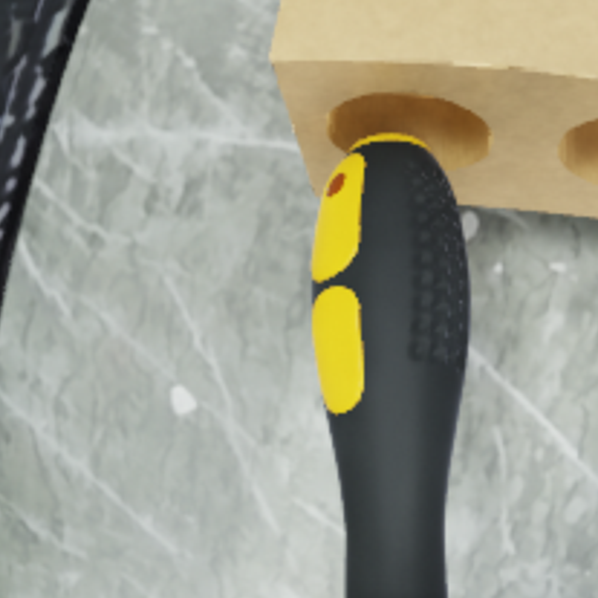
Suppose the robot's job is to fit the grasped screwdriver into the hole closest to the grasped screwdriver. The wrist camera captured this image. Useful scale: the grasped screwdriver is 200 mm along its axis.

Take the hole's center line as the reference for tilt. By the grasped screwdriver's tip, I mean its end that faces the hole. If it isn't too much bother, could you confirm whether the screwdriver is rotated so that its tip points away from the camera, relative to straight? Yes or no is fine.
Yes

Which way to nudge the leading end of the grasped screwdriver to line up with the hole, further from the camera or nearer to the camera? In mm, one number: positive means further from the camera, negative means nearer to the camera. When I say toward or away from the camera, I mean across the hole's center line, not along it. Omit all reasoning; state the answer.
-1.8

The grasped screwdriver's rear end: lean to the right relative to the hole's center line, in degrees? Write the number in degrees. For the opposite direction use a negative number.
5

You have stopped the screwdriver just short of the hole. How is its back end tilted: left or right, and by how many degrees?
Right, 5°

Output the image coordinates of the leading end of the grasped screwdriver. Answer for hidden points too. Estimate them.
(389, 152)

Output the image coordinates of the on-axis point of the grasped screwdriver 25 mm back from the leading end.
(390, 251)

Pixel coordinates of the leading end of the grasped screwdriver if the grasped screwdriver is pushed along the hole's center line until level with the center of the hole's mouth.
(390, 137)

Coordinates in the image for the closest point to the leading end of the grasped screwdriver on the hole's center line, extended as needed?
(407, 150)

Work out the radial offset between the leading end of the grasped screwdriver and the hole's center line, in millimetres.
4.3 mm

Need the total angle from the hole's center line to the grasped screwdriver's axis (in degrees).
7°
